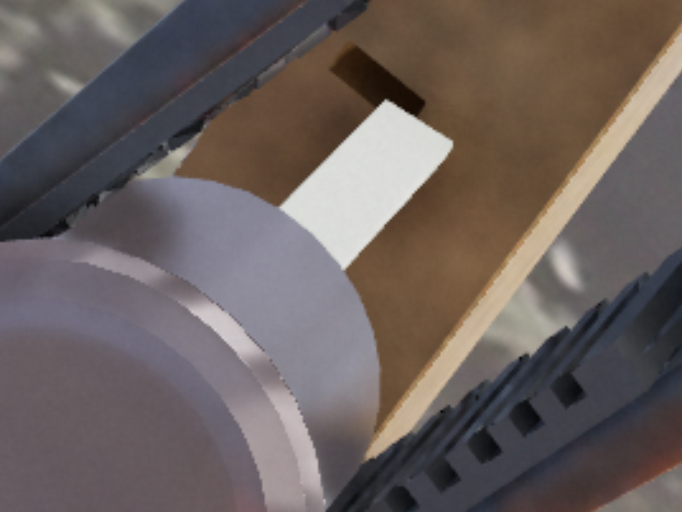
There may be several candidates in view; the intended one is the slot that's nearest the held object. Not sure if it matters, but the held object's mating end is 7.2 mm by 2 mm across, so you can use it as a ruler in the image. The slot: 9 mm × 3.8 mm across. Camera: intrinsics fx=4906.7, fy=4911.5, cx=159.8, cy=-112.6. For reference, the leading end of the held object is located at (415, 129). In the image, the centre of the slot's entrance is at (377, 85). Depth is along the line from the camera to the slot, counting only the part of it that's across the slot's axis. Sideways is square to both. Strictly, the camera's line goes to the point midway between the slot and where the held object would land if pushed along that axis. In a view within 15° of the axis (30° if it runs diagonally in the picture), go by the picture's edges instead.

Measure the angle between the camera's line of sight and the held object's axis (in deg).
24 deg
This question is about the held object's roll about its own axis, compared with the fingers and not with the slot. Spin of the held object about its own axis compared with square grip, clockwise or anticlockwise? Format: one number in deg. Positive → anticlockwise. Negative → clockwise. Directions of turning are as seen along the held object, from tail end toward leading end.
+22
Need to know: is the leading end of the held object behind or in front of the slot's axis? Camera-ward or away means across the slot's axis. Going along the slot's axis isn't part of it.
in front
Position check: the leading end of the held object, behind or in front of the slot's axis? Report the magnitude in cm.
in front, 0.17 cm
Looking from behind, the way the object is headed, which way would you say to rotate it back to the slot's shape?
Clockwise.
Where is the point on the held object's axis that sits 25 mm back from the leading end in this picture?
(331, 217)
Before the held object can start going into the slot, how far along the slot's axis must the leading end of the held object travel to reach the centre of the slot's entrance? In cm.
0.31 cm
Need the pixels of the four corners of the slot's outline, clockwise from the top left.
(348, 38), (427, 102), (405, 132), (327, 69)
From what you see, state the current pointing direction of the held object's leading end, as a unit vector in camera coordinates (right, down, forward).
[0.33, -0.25, 0.91]
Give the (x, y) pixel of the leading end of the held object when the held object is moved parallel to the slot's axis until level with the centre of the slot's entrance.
(428, 116)
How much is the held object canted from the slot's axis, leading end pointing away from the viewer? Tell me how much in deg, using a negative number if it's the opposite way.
+8
